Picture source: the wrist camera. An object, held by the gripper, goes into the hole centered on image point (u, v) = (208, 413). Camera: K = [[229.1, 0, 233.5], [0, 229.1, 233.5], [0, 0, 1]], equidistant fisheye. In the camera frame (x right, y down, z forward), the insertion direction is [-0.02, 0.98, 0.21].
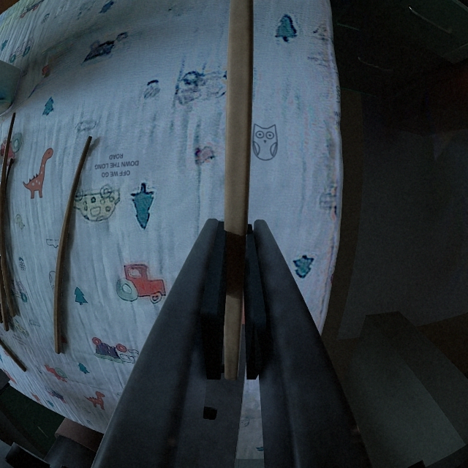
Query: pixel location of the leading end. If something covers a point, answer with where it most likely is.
(231, 376)
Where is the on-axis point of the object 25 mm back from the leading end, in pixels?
(232, 350)
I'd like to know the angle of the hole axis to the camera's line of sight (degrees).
33
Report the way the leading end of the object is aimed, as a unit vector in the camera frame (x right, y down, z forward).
[-0.02, 0.90, 0.43]
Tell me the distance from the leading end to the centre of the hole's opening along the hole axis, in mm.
10
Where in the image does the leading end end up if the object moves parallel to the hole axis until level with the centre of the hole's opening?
(231, 387)
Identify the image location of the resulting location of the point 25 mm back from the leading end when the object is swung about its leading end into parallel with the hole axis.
(232, 341)
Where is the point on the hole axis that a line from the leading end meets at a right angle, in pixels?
(207, 402)
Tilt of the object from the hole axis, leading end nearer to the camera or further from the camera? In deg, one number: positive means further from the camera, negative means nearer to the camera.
13
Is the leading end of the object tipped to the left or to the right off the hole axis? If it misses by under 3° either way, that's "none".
none
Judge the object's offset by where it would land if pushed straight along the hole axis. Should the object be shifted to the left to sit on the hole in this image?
Yes
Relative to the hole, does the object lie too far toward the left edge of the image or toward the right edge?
It lies too far toward the right edge.
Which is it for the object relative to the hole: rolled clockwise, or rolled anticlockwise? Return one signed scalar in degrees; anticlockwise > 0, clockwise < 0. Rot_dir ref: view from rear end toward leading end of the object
-2
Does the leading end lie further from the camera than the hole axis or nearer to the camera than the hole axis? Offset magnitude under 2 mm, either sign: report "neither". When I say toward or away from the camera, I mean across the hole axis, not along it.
further
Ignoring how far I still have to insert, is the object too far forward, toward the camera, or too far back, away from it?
It's too far back.
